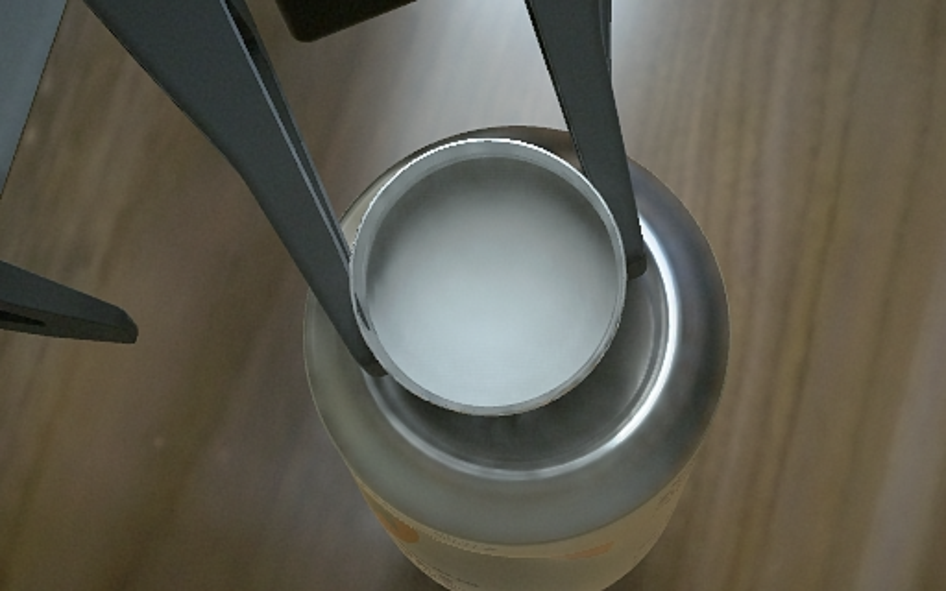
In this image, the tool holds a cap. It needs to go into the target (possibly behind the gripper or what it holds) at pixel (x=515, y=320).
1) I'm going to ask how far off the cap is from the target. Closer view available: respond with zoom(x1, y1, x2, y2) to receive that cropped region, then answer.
zoom(120, 21, 690, 591)
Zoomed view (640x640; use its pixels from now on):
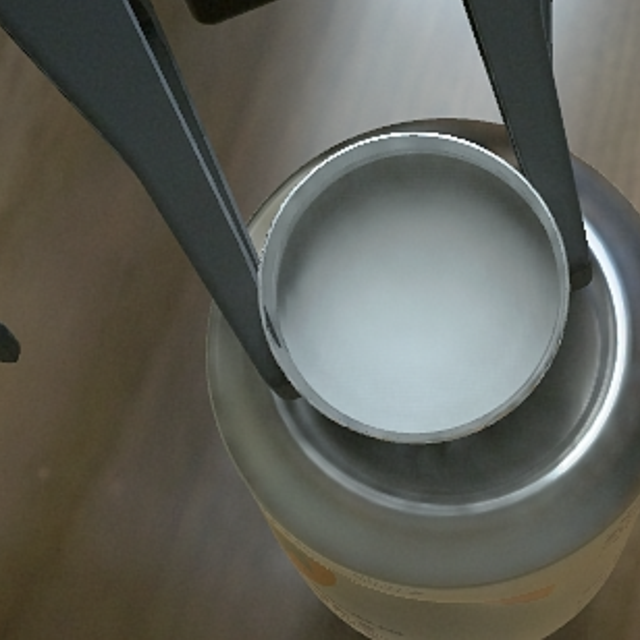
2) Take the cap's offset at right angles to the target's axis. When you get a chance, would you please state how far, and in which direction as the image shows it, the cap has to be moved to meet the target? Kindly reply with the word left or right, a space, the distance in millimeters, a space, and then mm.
right 3.1 mm
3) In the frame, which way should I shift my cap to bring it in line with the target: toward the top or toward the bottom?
bottom
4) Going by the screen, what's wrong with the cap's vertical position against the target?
It's high
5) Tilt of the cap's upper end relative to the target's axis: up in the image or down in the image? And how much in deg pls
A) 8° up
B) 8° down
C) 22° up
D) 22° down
B
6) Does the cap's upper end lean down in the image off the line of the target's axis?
yes
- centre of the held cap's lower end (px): (419, 296)
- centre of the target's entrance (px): (444, 336)
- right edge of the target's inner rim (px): (611, 335)
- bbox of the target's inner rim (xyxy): [280, 176, 611, 500]
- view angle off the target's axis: 11°
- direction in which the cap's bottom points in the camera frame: [0.06, 0.07, 1.00]
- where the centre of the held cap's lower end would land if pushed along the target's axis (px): (421, 317)
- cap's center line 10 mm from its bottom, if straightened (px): (417, 279)
